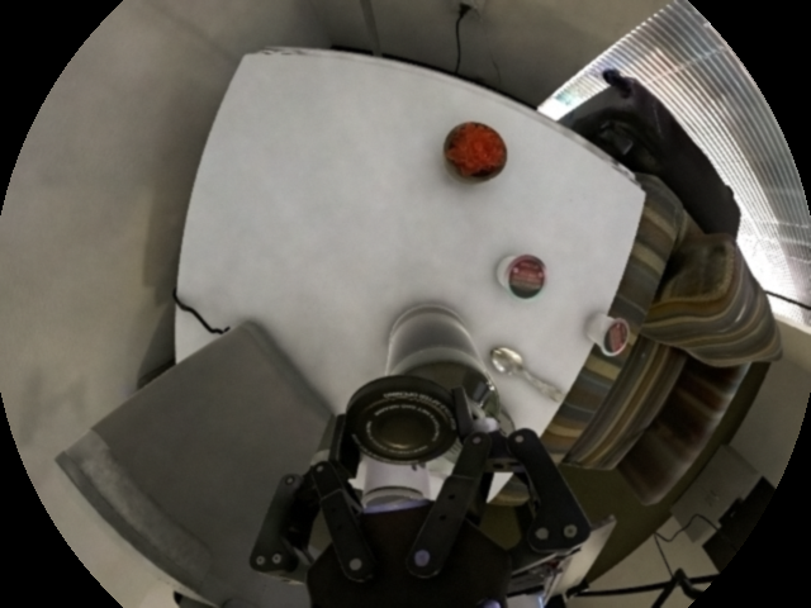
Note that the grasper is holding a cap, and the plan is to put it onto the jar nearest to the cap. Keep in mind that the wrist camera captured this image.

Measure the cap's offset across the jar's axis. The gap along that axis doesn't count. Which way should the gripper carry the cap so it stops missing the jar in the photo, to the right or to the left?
It should carry it to the right.
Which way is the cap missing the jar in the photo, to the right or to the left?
It's missing it to the left.
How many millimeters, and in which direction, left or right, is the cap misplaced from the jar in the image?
24.6 mm, left
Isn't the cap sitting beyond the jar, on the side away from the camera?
No
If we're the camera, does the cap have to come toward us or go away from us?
away from us
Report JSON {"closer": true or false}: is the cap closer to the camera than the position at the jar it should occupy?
{"closer": true}
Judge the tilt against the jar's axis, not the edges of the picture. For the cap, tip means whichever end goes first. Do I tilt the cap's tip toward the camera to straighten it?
No.
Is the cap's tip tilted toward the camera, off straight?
Yes.
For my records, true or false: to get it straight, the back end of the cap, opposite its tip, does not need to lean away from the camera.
True
